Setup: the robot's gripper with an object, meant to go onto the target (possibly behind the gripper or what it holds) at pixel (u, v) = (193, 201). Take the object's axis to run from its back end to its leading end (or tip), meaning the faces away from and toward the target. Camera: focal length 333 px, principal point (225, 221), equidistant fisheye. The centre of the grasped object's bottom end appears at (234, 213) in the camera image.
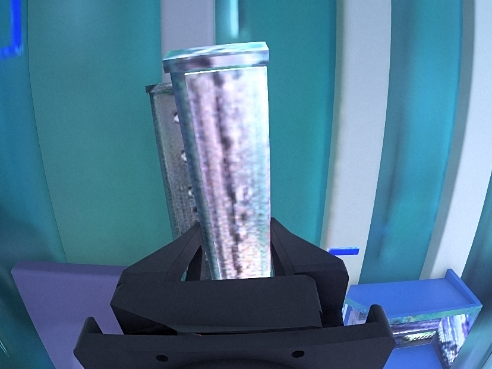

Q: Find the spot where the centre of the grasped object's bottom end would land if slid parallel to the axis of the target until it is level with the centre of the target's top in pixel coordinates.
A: (234, 175)
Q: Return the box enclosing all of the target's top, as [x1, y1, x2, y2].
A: [156, 88, 224, 290]
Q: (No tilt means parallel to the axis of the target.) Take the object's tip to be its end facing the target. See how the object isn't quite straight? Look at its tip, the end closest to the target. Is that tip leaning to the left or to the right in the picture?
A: Left
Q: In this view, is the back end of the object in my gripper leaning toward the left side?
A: No
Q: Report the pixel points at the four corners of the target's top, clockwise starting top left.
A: (156, 94), (200, 88), (224, 288), (188, 290)
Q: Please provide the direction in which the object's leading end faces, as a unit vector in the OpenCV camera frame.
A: [0.00, -0.70, 0.72]
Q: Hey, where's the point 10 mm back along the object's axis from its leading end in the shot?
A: (235, 225)
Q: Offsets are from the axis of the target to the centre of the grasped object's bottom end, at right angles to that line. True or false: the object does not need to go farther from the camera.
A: False
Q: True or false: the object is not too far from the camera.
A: True
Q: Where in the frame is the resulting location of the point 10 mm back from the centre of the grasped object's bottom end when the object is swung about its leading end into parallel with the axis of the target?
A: (234, 220)
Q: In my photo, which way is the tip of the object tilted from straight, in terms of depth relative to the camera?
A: Toward the camera
